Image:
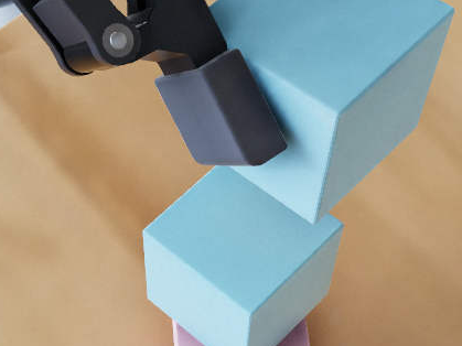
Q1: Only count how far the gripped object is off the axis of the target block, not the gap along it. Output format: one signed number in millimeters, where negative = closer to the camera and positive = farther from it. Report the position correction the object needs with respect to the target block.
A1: -3.0
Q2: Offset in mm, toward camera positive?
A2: -3.0 mm
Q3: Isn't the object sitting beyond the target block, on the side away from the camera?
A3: Yes
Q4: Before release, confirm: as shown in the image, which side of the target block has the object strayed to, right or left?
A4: Right
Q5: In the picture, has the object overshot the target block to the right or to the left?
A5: It has overshot to the right.
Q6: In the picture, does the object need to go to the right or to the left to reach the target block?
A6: It needs to go to the left.
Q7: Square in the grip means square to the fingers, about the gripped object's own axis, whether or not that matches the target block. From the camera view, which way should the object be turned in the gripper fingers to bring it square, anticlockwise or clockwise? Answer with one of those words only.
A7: clockwise
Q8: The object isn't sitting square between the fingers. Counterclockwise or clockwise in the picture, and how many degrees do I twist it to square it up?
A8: Clockwise, 8°
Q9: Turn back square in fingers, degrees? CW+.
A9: +8°
